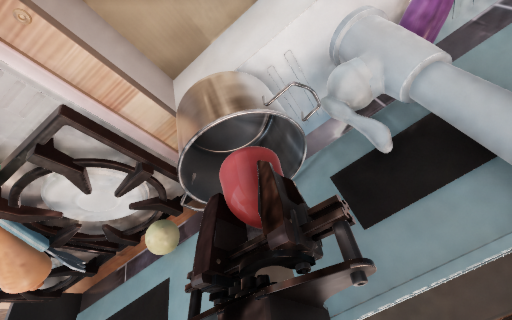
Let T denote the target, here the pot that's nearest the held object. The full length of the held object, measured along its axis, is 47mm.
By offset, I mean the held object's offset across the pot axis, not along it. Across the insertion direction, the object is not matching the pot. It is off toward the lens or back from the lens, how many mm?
Toward the lens, 4 mm.
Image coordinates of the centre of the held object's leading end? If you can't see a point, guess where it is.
(246, 166)
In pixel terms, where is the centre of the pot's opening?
(246, 167)
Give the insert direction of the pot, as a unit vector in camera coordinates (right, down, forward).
[-0.30, -0.68, 0.66]
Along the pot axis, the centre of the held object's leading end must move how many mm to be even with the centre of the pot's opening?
3 mm
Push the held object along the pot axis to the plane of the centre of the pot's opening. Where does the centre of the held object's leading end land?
(245, 163)
